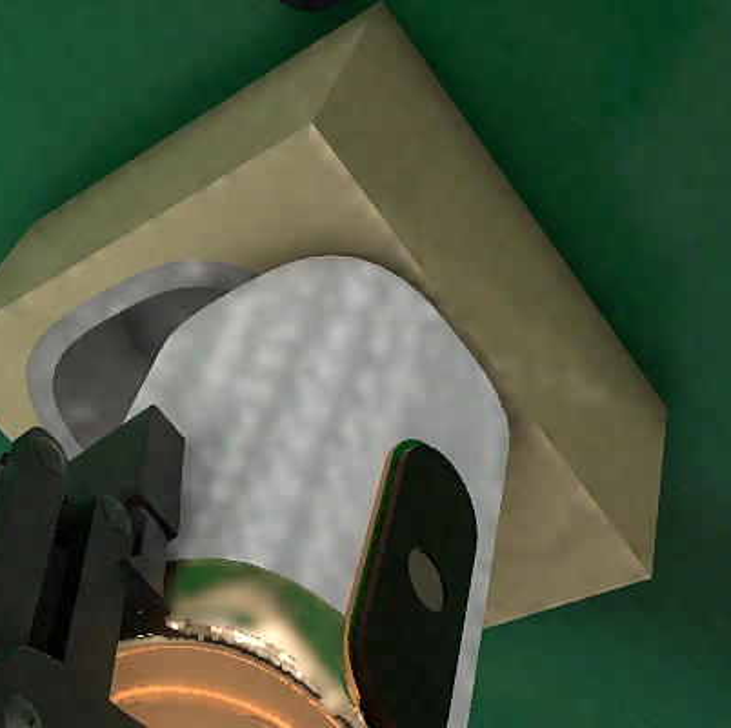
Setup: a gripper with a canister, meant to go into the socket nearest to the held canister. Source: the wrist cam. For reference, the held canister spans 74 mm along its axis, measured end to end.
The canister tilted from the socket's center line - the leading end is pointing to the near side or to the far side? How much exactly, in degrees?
1.9° to the far side
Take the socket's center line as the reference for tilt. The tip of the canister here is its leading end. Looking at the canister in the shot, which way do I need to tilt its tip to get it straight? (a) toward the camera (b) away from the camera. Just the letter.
a
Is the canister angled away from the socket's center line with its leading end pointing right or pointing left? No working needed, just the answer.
Left
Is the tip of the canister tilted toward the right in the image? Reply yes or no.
no
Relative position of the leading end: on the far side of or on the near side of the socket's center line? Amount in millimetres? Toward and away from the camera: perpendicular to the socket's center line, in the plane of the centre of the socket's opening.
17.3 mm to the near side
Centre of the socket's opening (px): (211,427)
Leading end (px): (331,401)
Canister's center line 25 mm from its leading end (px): (296,509)
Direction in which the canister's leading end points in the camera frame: [0.24, -0.58, 0.78]
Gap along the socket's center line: 1.8 mm
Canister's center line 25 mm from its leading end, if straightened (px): (288,509)
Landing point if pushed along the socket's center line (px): (334,394)
